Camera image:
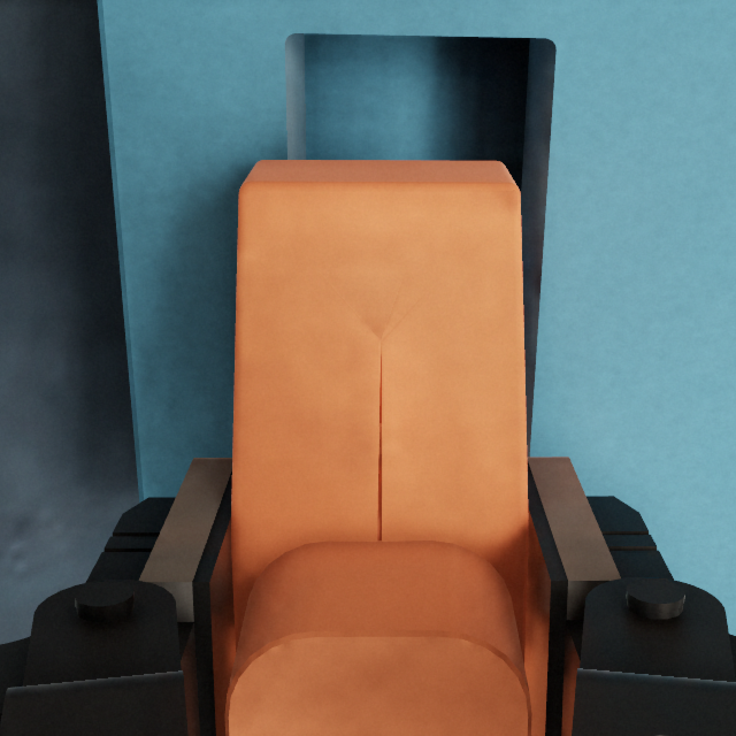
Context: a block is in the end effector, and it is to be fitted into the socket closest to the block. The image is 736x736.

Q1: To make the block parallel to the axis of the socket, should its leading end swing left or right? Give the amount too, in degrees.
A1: 0°
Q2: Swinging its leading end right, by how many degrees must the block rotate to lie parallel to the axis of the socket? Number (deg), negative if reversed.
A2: 0
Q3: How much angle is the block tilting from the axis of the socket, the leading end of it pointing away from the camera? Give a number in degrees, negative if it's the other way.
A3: 8
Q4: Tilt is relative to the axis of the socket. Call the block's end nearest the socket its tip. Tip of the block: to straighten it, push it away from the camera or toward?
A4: Toward
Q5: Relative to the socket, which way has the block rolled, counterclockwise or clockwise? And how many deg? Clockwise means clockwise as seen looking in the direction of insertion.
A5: counterclockwise, 1°
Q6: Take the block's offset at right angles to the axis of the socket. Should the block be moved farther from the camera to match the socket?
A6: No
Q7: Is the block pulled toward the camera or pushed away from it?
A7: pushed
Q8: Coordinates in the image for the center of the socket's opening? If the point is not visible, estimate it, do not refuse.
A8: [415, 287]
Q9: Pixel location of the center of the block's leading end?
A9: [381, 405]
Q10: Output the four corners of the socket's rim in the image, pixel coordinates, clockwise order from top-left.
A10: [284, 33], [557, 37], [526, 502], [295, 499]
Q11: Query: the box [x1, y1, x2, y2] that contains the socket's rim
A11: [284, 33, 557, 502]
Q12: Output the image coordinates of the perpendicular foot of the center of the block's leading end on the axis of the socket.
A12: [416, 313]
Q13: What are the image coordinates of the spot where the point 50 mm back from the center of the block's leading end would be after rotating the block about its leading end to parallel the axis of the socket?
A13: [373, 644]
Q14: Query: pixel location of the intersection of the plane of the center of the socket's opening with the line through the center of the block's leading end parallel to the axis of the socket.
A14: [382, 375]
